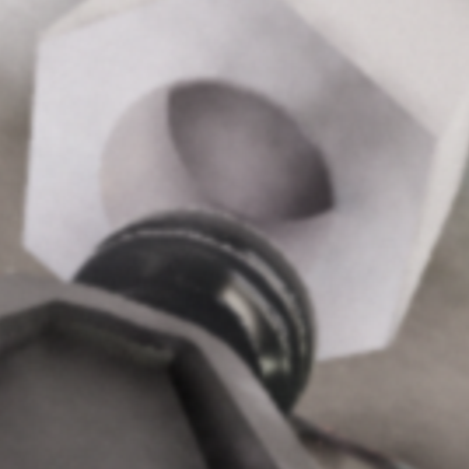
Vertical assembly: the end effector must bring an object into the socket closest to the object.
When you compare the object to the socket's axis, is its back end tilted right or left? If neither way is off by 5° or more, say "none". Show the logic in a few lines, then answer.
Leading end at (198, 319)
10 mm back along its center line: (144, 399)
If it were straight, that would be at (145, 399)
The difference has a component of 0.7 px left
At about 16.63 px/mm, that's 0.7 / 16.63 = 0.0 mm
Its back end leans asin(0.0 / 10) = 0° that way
So: none
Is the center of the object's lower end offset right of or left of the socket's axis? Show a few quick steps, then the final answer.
Leading end at (198, 319), socket at (213, 196)
Gap along the axis ≈ 11.1 mm
Pushed straight in, it lands at (248, 245)
Its miss has a component of 37.9 px right
Scale that way ≈ 14.11 px/mm
Offset = 37.9 / 14.11 = 2.7 mm
So: right
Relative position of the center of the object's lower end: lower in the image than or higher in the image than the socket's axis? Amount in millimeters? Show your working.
Leading end at (198, 319), socket at (213, 196)
Gap along the axis ≈ 11.1 mm
Pushed straight in, it lands at (248, 245)
Its miss has a component of 42.9 px down in the image
Scale that way ≈ 13.12 px/mm
Offset = 42.9 / 13.12 = 3.3 mm
So: lower, 3.3 mm
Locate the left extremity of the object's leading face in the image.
(82, 296)
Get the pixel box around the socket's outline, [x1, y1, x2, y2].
[99, 78, 334, 305]
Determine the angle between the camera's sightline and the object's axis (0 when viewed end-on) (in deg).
34°
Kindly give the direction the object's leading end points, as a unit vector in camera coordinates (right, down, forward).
[0.38, -0.50, 0.78]
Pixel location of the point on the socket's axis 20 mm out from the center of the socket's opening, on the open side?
(109, 333)
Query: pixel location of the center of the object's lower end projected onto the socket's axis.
(160, 266)
